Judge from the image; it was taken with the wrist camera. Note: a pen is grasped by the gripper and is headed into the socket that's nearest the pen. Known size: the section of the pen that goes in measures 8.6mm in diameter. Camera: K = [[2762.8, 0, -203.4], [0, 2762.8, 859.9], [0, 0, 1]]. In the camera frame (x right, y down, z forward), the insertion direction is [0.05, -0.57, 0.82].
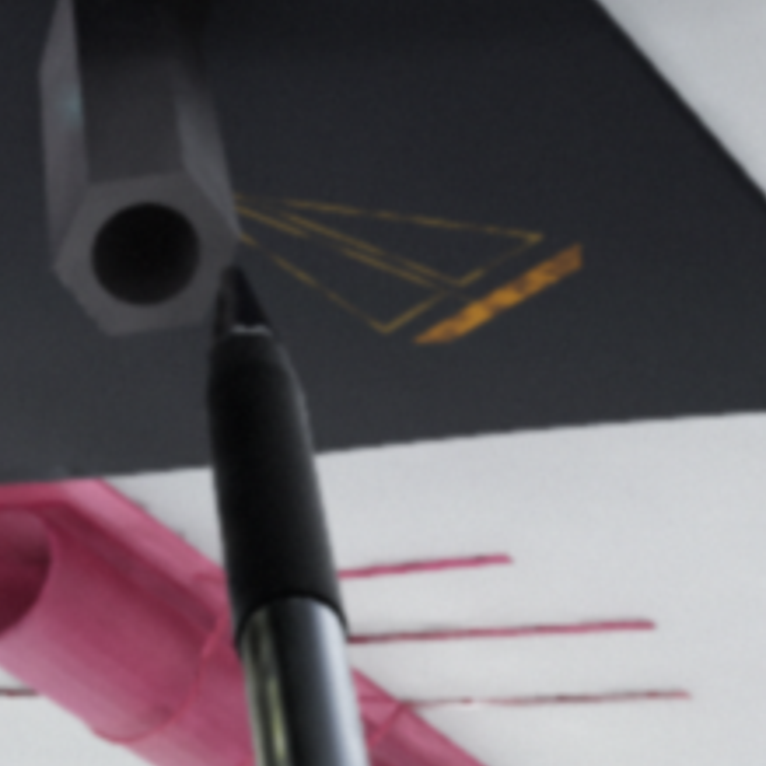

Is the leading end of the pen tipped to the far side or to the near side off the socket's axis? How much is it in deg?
1° to the near side

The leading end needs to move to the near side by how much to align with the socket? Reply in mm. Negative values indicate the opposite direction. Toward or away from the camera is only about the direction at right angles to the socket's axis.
3.0

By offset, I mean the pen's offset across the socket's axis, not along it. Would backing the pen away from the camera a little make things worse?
Yes

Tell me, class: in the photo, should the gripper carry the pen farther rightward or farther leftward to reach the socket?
It should carry it farther leftward.

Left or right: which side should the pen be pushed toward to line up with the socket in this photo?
left

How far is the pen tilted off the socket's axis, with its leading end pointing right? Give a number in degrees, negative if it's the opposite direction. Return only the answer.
1

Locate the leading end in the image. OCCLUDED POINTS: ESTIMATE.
(231, 275)

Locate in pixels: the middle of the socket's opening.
(145, 255)

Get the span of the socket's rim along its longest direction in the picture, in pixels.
110

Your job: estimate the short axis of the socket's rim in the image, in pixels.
101

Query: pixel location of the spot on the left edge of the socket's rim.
(91, 265)

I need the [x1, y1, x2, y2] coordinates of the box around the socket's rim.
[91, 203, 200, 305]

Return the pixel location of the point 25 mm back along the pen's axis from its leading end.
(250, 390)

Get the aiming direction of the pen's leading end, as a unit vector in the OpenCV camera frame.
[0.06, -0.58, 0.81]

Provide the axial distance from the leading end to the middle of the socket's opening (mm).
1.8

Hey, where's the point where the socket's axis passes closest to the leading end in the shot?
(146, 262)

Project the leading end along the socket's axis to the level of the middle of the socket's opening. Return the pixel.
(230, 268)
